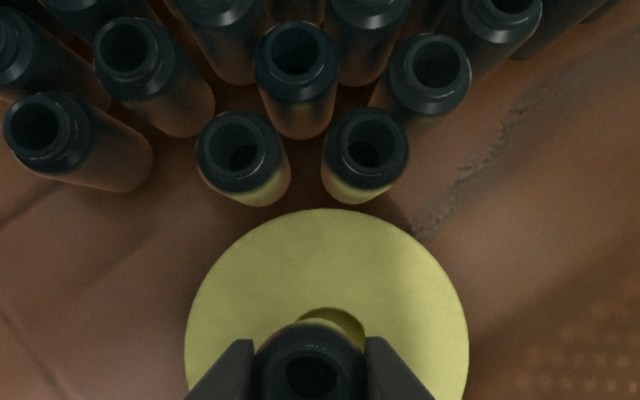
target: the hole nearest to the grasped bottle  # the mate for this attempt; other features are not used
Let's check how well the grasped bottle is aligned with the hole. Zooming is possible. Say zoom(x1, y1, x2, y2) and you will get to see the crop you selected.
zoom(230, 220, 410, 400)
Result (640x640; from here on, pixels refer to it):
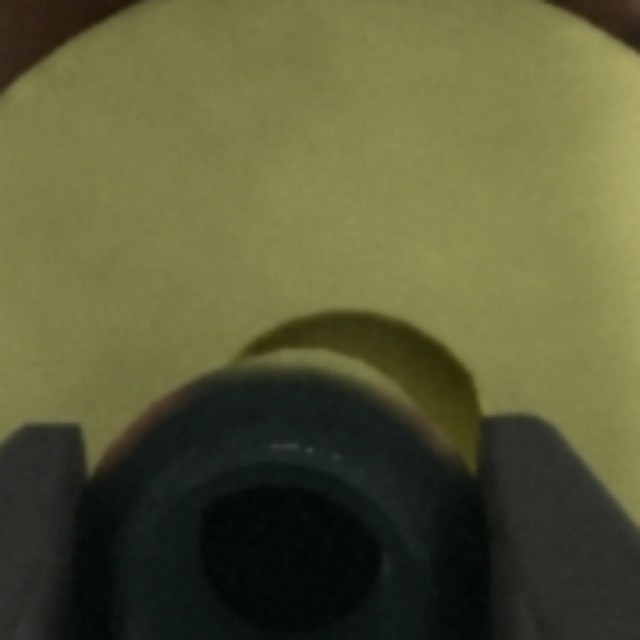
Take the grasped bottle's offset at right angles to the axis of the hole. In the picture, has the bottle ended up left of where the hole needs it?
Yes
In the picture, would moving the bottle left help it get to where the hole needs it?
No
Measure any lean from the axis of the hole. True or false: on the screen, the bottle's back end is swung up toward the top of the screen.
True
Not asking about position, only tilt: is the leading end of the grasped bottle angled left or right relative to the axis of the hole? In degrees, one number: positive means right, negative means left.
1.0
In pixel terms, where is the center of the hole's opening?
(344, 466)
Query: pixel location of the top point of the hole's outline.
(344, 309)
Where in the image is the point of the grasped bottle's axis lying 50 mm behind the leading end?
(283, 577)
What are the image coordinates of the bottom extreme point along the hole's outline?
(344, 625)
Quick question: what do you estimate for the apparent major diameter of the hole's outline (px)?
316 px
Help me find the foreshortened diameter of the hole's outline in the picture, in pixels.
311 px
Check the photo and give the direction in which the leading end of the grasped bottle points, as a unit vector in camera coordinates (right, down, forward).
[0.01, 0.16, 0.99]
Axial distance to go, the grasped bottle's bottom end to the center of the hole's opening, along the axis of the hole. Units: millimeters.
Unclear from nearly end-on: roughly 2 to 21 mm. A side view would help.
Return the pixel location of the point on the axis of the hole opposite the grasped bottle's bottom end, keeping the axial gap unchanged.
(348, 496)
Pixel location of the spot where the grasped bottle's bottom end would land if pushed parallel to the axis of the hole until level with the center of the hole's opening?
(301, 468)
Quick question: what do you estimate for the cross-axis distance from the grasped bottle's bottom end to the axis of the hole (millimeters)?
3.0 mm
